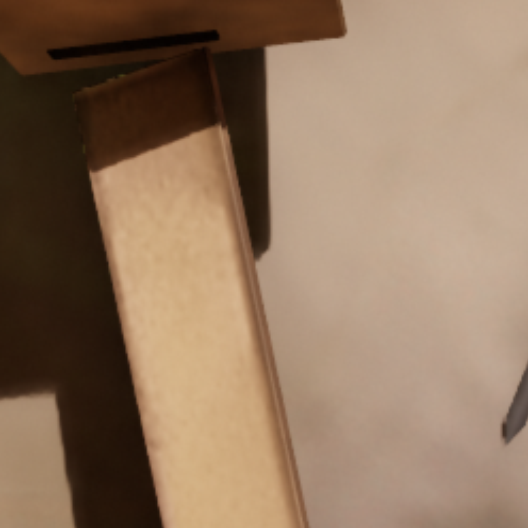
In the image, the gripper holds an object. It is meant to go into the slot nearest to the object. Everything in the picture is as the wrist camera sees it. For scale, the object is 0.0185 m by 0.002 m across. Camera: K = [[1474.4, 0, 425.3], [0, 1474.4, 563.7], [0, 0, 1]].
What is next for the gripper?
Tilt the object's rear end 4.9 degrees left, pivoting on its leading end. Turn it 19.8 degrees clockwise, as seen from its rear end. Then slide it straight in.
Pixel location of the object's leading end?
[140, 71]
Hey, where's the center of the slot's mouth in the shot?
[134, 45]
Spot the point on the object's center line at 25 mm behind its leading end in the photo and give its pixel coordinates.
[183, 277]
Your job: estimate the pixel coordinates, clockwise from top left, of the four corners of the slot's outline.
[45, 50], [216, 29], [221, 40], [53, 60]
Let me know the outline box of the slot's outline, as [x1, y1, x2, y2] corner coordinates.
[45, 29, 221, 60]
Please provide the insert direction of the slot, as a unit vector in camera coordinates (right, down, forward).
[-0.11, -0.99, -0.03]
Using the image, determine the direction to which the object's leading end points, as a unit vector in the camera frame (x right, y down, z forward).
[-0.20, -0.98, -0.02]
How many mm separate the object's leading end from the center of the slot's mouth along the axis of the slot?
3 mm
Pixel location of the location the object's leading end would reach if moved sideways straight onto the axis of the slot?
[137, 71]
